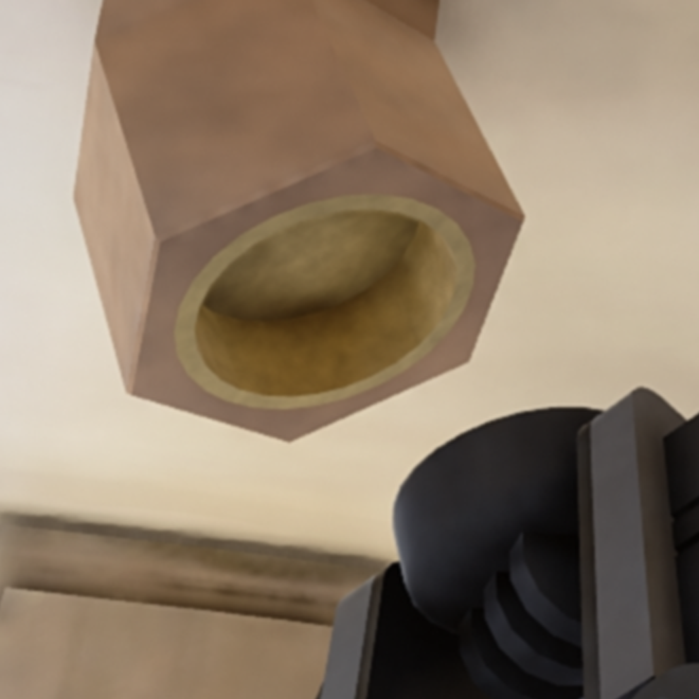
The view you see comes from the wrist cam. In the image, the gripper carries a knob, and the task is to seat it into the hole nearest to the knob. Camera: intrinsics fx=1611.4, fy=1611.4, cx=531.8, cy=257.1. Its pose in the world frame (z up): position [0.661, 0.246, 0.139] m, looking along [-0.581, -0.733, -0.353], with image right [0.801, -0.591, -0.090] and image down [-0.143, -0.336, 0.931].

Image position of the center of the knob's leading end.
[525, 487]
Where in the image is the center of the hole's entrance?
[329, 307]
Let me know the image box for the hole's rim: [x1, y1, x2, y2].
[194, 209, 455, 396]
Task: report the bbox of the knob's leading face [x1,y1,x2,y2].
[390, 402, 656, 564]
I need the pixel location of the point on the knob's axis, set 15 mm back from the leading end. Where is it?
[563, 621]
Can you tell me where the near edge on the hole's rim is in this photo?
[290, 224]
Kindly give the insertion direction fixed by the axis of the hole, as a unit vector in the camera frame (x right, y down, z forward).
[-0.36, -0.70, 0.61]
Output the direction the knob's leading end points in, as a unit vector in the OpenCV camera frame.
[-0.24, -0.73, 0.64]
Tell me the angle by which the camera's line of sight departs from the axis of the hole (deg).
51
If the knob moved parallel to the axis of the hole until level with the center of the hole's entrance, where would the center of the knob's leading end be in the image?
[411, 235]
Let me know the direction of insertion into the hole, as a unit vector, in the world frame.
[-0.54, 0.00, -0.84]
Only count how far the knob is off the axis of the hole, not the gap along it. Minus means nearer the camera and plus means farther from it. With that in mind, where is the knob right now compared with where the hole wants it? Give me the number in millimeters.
-6 mm
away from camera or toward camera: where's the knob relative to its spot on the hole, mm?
toward camera, 6 mm
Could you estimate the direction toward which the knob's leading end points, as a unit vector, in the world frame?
[-0.46, -0.08, -0.88]
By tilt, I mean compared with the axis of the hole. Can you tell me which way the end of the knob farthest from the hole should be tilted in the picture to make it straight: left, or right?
Right
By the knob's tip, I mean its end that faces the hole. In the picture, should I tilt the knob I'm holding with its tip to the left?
Yes
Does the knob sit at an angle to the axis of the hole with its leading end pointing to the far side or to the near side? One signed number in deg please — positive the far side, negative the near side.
2
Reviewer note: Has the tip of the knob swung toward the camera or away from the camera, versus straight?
The tip has swung 2° away from the camera.
